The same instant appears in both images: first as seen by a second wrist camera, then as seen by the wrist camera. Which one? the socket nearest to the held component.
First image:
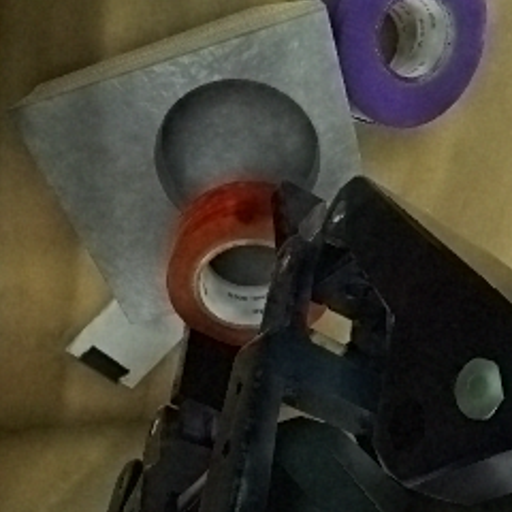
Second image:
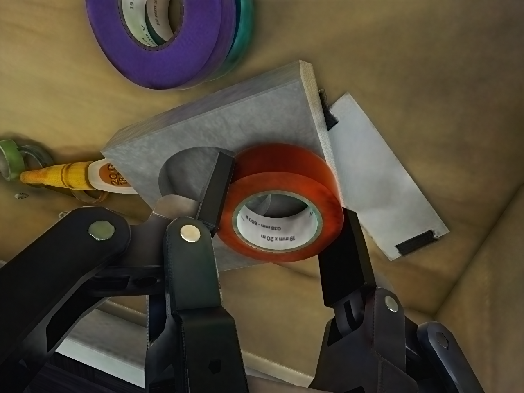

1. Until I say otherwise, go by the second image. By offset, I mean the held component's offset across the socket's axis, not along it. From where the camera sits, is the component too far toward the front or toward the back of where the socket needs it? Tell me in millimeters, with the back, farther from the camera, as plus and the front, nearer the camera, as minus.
-11 mm
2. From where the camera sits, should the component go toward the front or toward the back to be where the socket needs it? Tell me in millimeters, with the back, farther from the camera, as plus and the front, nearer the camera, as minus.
+11 mm
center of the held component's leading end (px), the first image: (251, 248)
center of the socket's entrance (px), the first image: (236, 162)
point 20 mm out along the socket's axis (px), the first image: (233, 192)
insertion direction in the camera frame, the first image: [0.01, -0.47, 0.88]
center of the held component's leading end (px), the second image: (276, 193)
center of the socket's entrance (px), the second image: (215, 193)
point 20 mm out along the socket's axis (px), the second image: (206, 225)
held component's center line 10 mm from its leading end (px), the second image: (276, 209)
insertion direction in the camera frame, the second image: [0.07, -0.68, 0.73]
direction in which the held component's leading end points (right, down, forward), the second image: [0.05, -0.67, 0.74]
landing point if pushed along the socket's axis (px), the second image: (276, 185)
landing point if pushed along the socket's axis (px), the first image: (251, 240)
